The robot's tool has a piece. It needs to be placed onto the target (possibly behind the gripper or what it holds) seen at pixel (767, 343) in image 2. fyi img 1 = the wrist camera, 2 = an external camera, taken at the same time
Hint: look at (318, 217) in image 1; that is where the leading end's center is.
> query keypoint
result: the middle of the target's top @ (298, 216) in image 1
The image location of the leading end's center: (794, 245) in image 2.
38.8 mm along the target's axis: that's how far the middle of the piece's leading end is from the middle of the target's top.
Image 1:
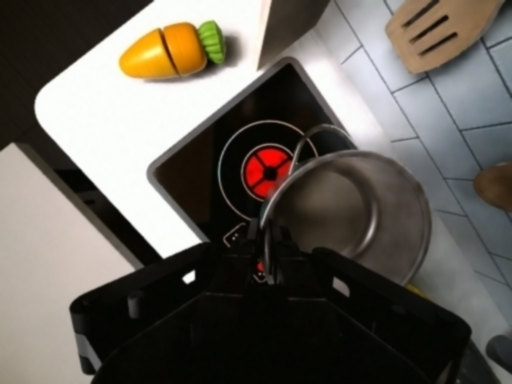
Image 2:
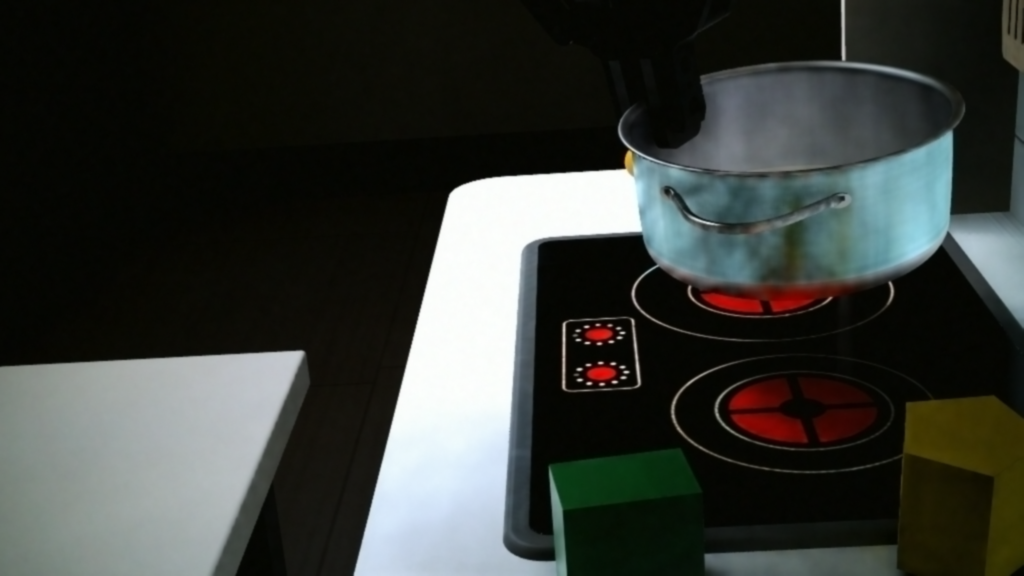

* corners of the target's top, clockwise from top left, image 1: (149, 173), (290, 60), (423, 252), (305, 349)
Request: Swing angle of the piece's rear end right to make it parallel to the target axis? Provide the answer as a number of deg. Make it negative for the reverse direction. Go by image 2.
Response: +3
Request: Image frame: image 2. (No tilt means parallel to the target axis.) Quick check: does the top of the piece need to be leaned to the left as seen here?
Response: No.
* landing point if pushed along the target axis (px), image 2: (794, 340)
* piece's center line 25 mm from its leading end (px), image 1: (330, 227)
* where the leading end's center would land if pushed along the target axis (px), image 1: (305, 209)
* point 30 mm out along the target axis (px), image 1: (307, 223)
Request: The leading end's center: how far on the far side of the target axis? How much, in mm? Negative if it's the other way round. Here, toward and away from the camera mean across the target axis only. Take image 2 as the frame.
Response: +2.4
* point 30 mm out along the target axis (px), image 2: (767, 270)
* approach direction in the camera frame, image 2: [0.07, 0.93, 0.37]
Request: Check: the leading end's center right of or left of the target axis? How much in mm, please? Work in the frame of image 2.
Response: 10.1 mm right
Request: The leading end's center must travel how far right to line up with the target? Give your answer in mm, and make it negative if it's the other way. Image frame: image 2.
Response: -10.1
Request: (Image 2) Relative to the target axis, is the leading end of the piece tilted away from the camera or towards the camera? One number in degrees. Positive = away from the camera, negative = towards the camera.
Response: +4
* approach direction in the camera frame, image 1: [-0.10, -0.11, 0.99]
